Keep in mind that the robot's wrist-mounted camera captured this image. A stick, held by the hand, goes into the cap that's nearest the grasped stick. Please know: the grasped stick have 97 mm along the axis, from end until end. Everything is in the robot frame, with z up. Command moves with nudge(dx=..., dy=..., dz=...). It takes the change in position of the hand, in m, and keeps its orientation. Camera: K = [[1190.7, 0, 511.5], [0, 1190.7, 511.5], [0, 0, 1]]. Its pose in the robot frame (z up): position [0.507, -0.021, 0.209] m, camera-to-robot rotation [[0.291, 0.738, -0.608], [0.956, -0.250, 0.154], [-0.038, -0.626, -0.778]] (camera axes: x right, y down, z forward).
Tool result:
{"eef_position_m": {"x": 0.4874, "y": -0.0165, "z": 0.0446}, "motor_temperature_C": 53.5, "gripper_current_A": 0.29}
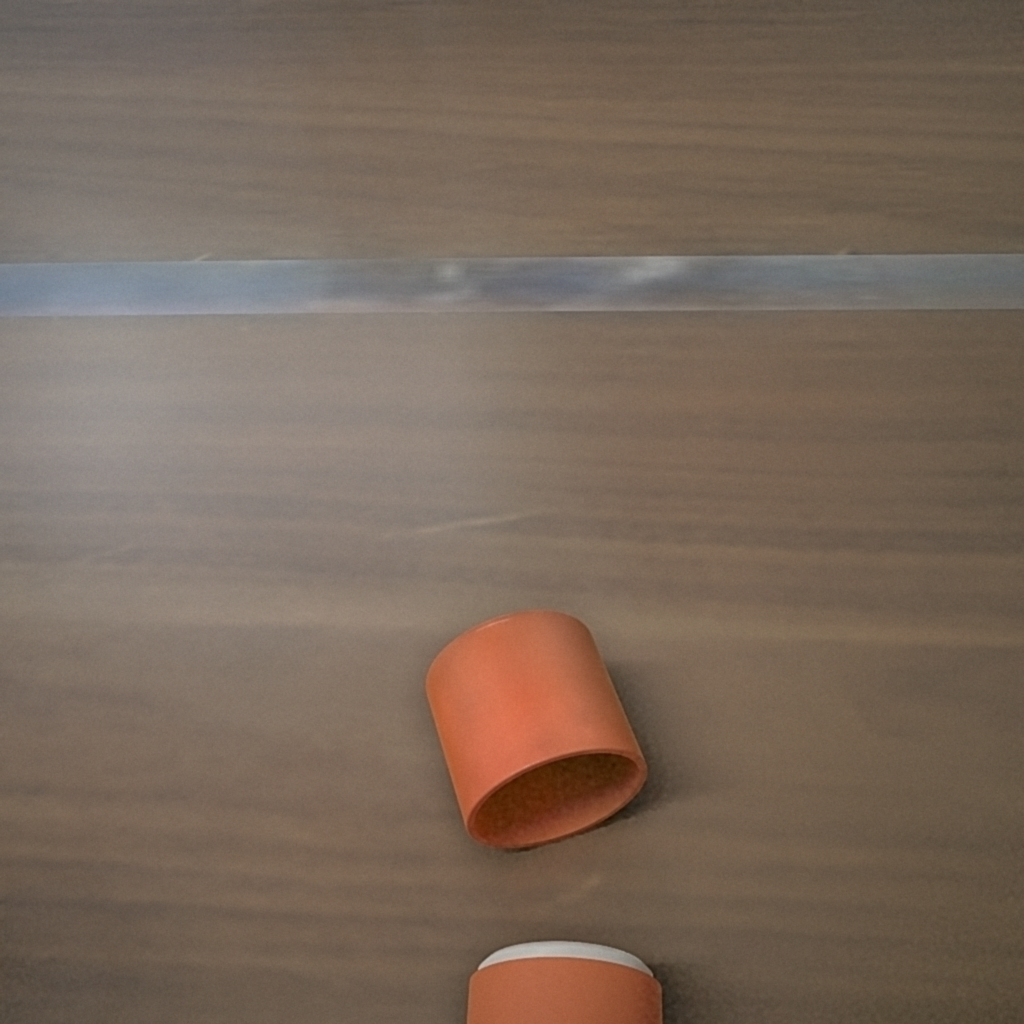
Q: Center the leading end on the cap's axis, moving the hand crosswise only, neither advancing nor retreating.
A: nudge(dx=0.0000, dy=0.0065, dz=-0.0003)
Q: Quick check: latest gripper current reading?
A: 0.29 A
